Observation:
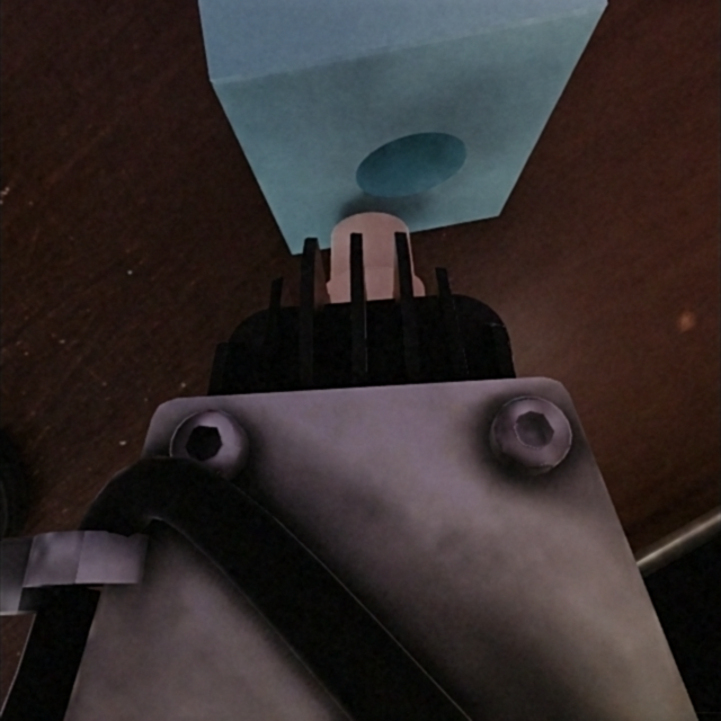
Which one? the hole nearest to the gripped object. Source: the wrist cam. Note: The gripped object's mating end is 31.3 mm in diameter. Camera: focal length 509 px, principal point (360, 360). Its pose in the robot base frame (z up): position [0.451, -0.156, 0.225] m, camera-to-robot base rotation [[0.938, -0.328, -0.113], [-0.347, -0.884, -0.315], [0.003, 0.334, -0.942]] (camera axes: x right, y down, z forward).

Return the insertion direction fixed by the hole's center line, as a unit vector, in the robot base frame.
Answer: [0.13, 0.87, -0.48]
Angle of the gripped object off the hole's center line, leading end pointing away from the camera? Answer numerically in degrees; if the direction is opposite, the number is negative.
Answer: 9.5
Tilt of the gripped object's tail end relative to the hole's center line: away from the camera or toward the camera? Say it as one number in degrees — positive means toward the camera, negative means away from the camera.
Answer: 9.5
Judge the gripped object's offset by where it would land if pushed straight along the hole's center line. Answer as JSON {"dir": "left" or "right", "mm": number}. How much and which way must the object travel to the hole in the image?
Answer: {"dir": "right", "mm": 16}
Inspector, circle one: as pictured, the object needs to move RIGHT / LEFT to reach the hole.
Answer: Right
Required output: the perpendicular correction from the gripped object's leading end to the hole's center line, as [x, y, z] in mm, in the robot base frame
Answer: [16.0, 6.3, 15.8]
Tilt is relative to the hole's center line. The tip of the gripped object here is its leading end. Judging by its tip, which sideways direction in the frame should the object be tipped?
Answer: Left
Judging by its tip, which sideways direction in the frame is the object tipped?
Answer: Right
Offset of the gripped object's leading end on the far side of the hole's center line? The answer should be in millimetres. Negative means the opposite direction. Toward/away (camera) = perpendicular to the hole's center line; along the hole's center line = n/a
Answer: 17
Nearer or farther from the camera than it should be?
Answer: farther
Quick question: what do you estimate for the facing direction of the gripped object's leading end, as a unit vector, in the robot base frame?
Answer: [0.24, 0.76, -0.61]
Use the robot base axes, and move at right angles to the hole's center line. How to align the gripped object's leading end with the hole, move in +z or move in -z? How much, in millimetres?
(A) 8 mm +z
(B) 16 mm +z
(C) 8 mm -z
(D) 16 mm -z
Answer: B
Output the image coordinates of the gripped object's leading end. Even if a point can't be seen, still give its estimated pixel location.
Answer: (369, 233)
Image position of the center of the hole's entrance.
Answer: (410, 168)
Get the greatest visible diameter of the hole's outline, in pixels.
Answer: 115 px
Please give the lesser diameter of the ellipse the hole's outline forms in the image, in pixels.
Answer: 57 px
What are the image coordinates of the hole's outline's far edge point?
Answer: (413, 194)
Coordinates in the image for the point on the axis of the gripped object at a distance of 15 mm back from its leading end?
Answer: (372, 275)
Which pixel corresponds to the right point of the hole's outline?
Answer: (467, 154)
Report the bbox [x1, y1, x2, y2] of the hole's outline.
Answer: [355, 132, 466, 196]
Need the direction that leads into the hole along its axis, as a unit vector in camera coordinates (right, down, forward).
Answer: [-0.18, -0.97, 0.17]
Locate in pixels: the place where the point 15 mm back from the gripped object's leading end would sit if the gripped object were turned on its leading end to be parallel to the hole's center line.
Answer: (378, 277)
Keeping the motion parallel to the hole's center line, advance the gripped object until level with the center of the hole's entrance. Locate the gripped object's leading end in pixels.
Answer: (364, 207)
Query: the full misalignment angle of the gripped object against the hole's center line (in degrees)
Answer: 11.5°
